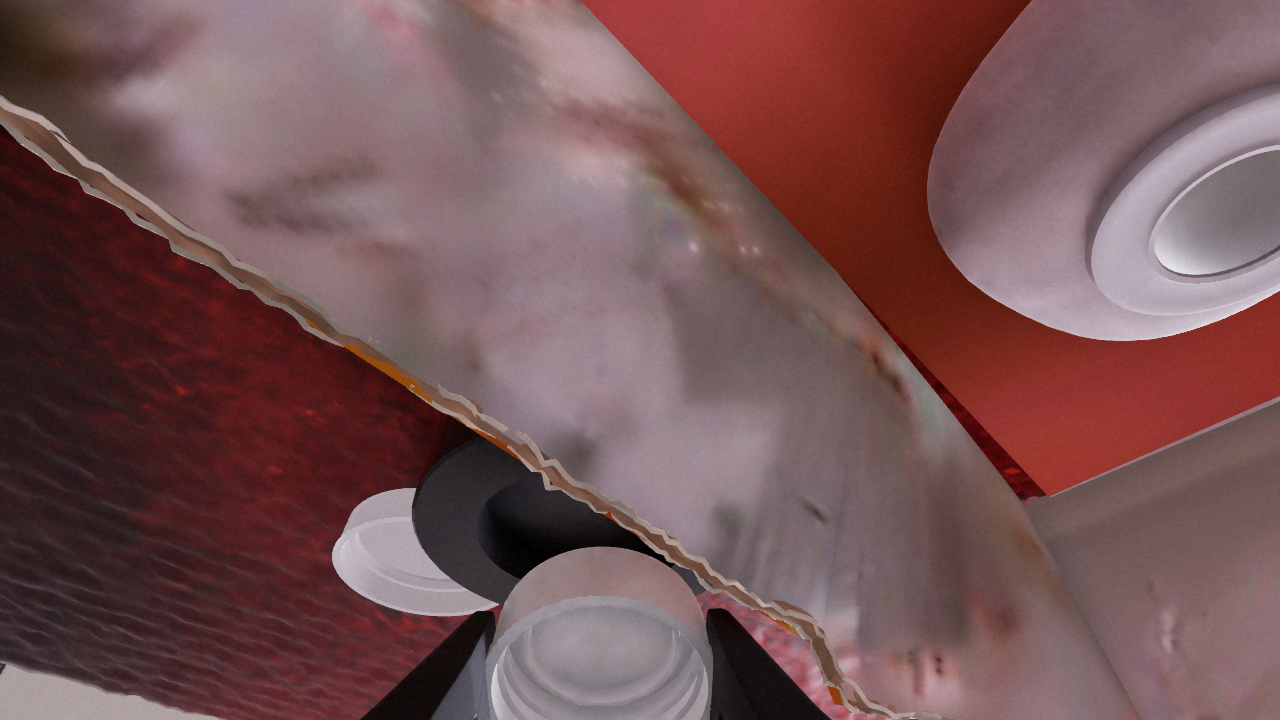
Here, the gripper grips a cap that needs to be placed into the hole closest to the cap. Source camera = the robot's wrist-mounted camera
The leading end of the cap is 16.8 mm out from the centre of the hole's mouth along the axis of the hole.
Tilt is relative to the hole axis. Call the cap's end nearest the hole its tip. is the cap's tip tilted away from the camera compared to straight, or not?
yes
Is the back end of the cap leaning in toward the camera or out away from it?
toward
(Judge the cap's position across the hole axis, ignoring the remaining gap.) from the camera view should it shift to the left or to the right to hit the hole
to the left
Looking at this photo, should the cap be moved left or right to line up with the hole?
It should be moved left.
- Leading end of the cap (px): (602, 627)
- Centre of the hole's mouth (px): (582, 538)
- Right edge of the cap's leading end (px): (702, 630)
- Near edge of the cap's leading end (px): (608, 541)
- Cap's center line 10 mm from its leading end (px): (600, 674)
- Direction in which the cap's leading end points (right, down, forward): [-0.03, -0.34, 0.94]
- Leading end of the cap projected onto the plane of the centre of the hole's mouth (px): (606, 539)
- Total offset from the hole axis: 4 mm
